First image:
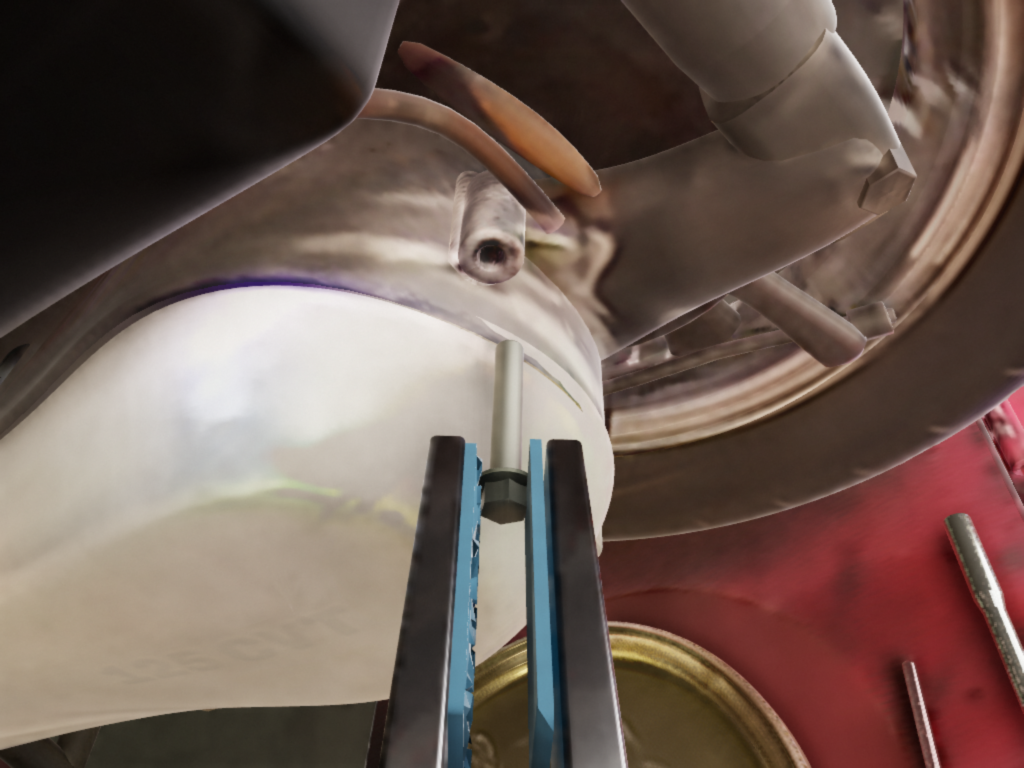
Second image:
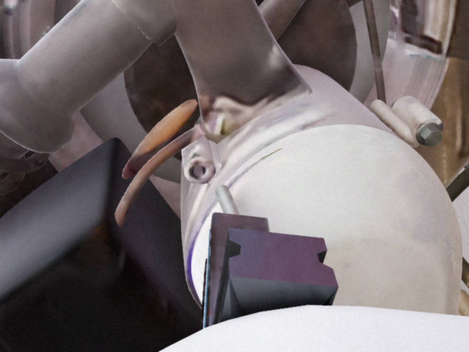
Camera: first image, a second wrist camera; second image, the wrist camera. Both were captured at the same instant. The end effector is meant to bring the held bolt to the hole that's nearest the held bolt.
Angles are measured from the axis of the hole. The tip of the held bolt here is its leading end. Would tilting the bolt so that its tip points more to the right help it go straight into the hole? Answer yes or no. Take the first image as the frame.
yes
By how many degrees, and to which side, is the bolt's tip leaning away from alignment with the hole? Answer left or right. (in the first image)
1.8 degrees, left
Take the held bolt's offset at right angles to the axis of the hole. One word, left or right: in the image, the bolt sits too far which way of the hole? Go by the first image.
right
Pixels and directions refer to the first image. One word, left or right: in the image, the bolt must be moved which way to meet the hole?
left
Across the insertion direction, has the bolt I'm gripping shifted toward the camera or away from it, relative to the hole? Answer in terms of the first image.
It has shifted away from the camera.
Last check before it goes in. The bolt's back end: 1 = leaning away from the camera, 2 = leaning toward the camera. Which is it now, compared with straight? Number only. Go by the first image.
1
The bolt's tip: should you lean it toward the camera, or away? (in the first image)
away
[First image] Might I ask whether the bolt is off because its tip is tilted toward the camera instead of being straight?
Yes
